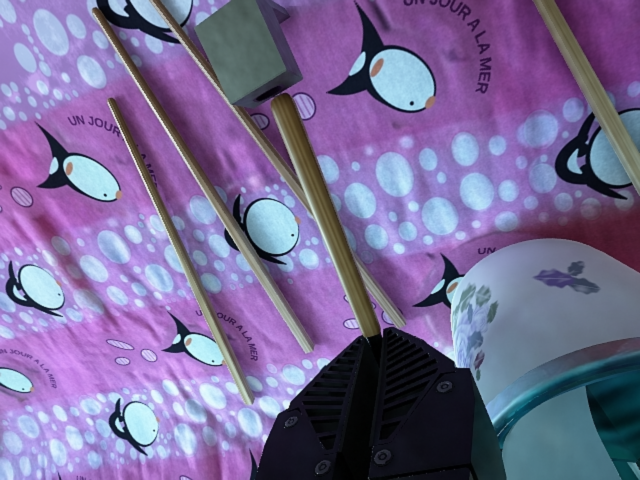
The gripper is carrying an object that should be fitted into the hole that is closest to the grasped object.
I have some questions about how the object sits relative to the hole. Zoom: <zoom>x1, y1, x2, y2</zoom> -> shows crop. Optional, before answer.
<zoom>210, 40, 320, 150</zoom>
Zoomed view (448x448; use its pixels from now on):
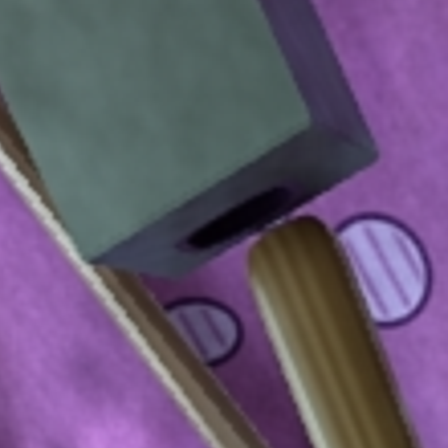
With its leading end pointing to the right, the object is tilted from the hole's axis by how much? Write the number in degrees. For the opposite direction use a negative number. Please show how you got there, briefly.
Leading end at (283, 231)
10 mm back along its center line: (319, 321)
If it were straight, that would be at (325, 322)
The difference has a component of 5.1 px to the left
At about 9.64 px/mm, that's 5.1 / 9.64 = 0.5 mm
Its back end leans asin(0.5 / 10) = 3° that way, so its leading end points to the right
=> 3
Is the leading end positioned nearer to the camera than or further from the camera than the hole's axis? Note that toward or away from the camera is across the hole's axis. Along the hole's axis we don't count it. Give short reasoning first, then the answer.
Leading end at (283, 231), hole at (241, 218)
Gap along the axis ≈ 1.7 mm
Pushed straight in, it lands at (276, 216)
Its miss has a component of 14.1 px further from the camera
Scale that way ≈ 2.8 px/mm
Offset = 14.1 / 2.8 = 5.0 mm
=> Further
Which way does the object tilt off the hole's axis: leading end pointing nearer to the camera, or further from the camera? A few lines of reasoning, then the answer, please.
Leading end at (283, 231)
10 mm back along its center line: (319, 321)
If it were straight, that would be at (325, 322)
The difference has a component of 2.6 px nearer to the camera
At about 1.96 px/mm, that's 2.6 / 1.96 = 1.3 mm
Its back end leans asin(1.3 / 10) = 7° that way, so its leading end points further from the camera
=> Further
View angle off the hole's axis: 75°
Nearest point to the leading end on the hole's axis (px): (248, 234)
